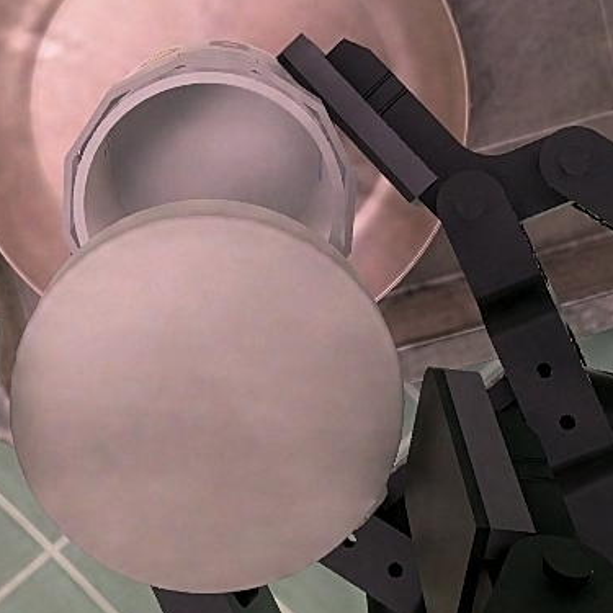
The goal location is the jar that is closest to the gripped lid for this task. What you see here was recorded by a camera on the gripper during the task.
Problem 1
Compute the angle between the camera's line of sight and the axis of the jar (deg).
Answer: 14.1°
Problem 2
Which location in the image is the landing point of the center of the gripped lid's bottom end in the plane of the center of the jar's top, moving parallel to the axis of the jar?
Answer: (219, 310)
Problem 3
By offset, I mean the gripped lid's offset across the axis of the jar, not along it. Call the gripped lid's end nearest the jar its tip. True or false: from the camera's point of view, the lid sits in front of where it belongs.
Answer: False
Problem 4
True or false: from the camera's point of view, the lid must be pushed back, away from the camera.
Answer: False
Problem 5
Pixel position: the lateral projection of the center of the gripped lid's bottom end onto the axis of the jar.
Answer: (206, 267)
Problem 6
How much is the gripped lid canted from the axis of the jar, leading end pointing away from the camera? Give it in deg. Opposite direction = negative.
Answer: +2.9
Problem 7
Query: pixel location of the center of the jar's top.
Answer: (209, 206)
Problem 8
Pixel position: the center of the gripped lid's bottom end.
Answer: (219, 389)
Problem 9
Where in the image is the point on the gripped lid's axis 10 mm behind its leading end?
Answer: (219, 415)
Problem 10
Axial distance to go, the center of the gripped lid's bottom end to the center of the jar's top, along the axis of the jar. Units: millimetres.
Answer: Hard to tell from nearly end-on: roughly 23 to 45 mm. A look from the side would settle it.
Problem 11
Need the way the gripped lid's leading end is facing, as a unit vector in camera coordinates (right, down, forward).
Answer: [0.00, -0.15, 0.99]
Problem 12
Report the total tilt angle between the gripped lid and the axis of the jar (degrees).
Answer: 2.9°
